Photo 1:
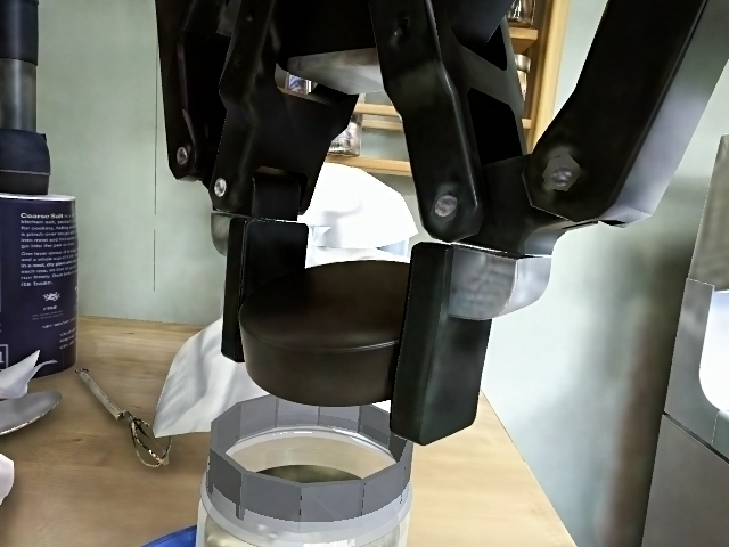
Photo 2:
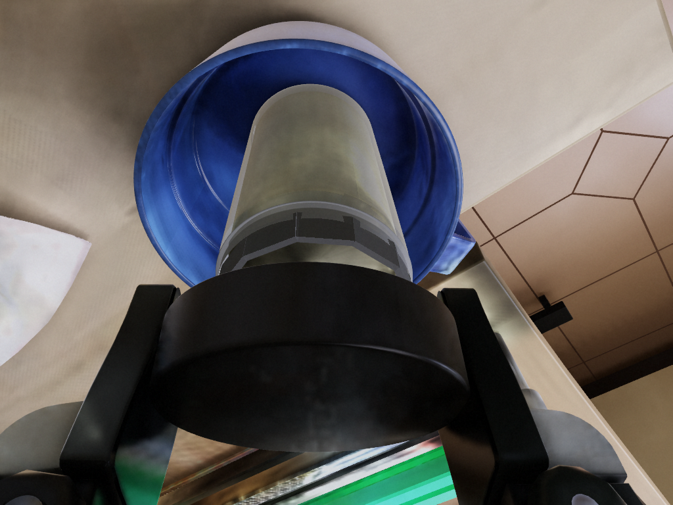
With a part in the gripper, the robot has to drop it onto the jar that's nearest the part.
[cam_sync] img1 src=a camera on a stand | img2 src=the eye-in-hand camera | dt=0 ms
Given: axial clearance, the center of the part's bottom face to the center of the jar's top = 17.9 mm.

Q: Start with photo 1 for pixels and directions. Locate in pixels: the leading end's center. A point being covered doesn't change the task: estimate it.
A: [352, 345]

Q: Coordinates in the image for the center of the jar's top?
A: [313, 430]

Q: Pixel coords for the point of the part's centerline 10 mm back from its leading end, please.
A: [348, 307]

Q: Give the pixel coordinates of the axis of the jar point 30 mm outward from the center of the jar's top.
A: [323, 301]

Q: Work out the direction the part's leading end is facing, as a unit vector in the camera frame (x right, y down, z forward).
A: [0.07, 0.94, 0.34]

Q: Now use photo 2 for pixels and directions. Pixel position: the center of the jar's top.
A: [315, 318]

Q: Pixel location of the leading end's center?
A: [312, 341]

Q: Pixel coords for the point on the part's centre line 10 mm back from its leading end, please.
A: [312, 394]

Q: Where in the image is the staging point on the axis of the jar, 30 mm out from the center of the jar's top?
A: [315, 438]

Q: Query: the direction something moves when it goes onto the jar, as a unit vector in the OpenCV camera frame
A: [-0.03, -0.60, 0.80]

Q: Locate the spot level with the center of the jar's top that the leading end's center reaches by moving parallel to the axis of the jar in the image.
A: [312, 278]

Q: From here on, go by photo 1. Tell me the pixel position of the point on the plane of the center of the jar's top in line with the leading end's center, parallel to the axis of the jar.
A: [346, 415]

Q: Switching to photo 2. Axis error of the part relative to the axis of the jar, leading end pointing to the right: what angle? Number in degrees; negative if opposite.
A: 0

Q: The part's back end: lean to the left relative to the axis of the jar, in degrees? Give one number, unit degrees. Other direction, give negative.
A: 0

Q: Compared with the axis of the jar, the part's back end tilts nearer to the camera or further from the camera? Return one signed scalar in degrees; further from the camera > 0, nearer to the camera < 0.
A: 15

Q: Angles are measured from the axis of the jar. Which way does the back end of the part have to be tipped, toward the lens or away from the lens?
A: Toward the lens

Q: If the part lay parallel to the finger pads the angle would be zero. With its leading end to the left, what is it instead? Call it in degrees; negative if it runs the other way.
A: 0

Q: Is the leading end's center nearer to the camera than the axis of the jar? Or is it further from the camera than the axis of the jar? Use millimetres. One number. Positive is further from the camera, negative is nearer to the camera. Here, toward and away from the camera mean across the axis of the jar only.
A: -12
